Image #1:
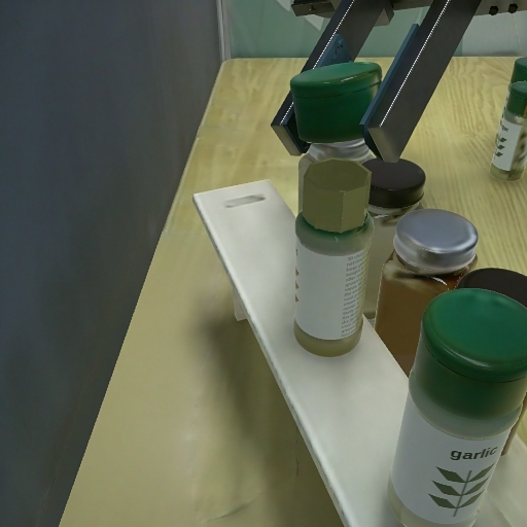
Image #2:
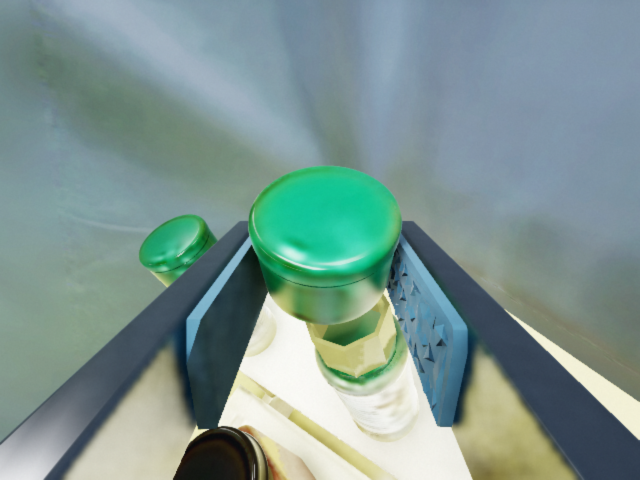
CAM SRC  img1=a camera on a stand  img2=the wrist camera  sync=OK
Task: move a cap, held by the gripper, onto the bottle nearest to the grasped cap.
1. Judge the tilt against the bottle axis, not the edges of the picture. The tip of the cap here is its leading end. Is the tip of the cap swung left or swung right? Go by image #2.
It's swung left.

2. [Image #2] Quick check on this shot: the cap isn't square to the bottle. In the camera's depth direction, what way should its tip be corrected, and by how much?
Toward the camera, 8°

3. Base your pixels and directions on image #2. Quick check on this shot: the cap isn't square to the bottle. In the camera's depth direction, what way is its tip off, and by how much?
Away from the camera, 8°
